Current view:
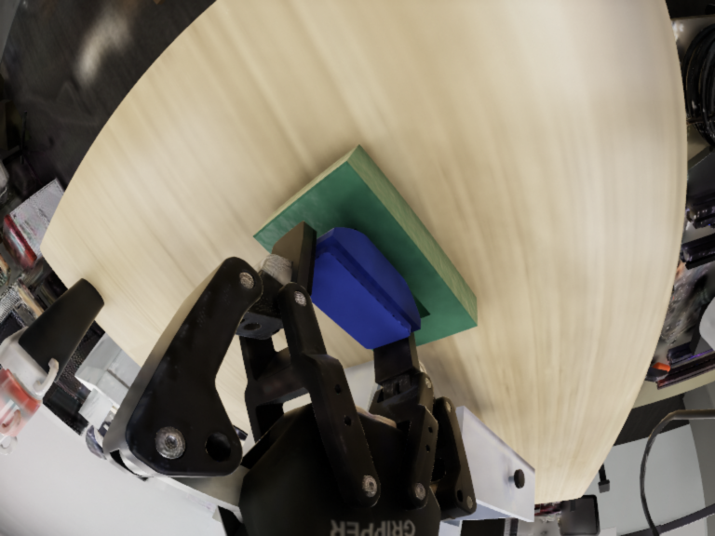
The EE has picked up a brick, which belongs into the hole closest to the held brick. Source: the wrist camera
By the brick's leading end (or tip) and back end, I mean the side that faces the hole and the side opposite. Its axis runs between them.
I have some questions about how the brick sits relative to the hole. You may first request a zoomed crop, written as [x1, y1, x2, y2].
[220, 140, 470, 390]
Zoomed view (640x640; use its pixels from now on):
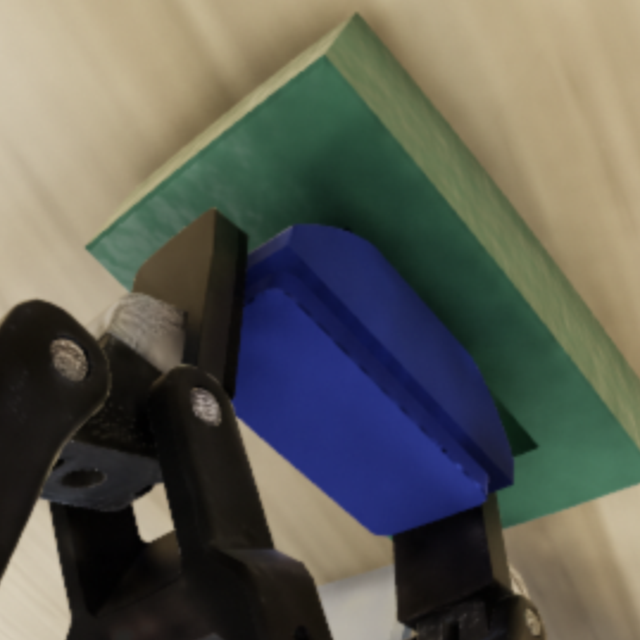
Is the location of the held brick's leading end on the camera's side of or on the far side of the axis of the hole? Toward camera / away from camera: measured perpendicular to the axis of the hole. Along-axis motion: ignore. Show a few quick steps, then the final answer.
Leading end at (356, 338), hole at (388, 376)
Gap along the axis ≈ 4.8 mm
Pushed straight in, it lands at (362, 322)
Its miss has a component of 42.8 px towards the camera
Scale that way ≈ 3.68 px/mm
Offset = 42.8 / 3.68 = 11.6 mm
Answer: Camera's side
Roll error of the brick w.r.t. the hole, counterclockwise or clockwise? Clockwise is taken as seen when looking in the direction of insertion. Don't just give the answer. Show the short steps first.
Across its leading end, its midline runs from (291, 270) to (415, 399)
Matched to the hole, that would run from (289, 272) to (417, 397)
So it's rolled about 2° clockwise
Answer: Clockwise
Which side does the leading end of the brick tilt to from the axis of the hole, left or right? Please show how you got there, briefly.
Leading end at (356, 338)
20 mm back along its center line: (340, 414)
If it were straight, that would be at (330, 411)
The difference has a component of 10.2 px right
At about 5.75 px/mm, that's 10.2 / 5.75 = 1.8 mm
Its back end leans asin(1.8 / 20) = 5° that way, so its leading end points left
Answer: Left
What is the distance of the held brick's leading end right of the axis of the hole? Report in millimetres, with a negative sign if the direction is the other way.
-8.3
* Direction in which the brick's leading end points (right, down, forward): [0.15, -0.65, 0.74]
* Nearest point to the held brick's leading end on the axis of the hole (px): (383, 392)
